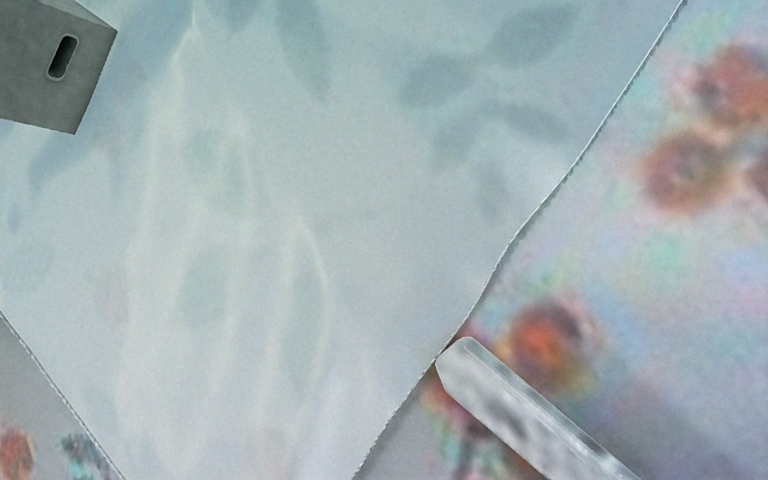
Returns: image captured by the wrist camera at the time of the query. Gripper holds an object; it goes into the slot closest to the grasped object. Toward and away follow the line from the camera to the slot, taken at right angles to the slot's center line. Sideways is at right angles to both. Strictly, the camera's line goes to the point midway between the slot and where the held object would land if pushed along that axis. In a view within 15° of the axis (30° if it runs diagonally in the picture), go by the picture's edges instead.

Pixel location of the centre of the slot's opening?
(62, 57)

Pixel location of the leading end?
(441, 352)

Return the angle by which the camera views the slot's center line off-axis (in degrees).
37°

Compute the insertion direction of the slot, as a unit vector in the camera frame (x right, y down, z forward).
[-0.71, -0.52, 0.47]

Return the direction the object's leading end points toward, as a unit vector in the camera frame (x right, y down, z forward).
[-0.72, -0.57, 0.39]

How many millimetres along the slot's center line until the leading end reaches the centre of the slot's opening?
187 mm

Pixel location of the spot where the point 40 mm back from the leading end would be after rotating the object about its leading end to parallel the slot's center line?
(571, 455)

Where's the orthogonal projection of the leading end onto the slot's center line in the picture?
(439, 359)

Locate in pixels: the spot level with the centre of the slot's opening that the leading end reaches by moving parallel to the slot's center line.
(62, 50)

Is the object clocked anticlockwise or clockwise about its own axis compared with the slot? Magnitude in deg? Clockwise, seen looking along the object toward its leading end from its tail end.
Anticlockwise, 16°

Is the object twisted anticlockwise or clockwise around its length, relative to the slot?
Anticlockwise

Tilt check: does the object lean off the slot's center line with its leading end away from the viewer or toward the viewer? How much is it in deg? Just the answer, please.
Toward, 5°

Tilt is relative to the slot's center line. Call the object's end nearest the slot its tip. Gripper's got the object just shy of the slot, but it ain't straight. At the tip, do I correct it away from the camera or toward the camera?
Away

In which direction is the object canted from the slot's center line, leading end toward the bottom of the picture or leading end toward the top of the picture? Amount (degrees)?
Up, 1°

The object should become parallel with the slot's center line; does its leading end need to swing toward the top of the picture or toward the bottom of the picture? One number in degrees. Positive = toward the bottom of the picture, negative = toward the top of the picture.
+1

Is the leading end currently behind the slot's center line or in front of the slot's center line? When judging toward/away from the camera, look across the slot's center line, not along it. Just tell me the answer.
In front

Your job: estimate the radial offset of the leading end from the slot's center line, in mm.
3 mm
